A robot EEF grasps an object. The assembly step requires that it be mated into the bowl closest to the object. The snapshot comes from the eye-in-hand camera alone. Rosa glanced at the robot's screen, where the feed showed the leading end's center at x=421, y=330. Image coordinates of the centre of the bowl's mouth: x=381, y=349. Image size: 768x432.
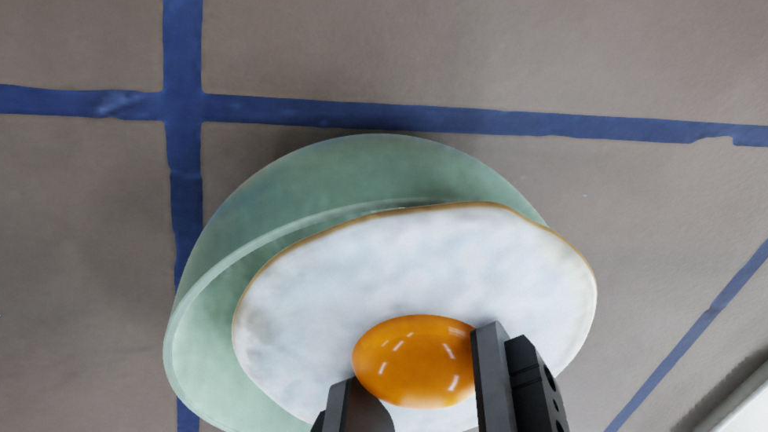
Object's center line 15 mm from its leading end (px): x=428, y=380
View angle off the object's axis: 53 degrees
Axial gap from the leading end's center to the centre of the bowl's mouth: 8 mm
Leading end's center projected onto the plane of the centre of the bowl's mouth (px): x=415, y=305

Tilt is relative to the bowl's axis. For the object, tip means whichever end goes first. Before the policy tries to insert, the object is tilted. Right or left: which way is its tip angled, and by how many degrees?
Right, 5 degrees

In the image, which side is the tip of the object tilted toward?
Right

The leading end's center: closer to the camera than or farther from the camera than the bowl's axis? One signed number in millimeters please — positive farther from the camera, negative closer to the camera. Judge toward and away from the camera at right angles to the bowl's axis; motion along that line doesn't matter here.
-17

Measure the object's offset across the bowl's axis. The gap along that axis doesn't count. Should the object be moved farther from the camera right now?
Yes

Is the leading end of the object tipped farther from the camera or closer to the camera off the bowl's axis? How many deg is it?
Farther, 4 degrees

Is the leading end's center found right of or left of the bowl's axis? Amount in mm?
Right, 12 mm

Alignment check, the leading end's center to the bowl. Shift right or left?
Left
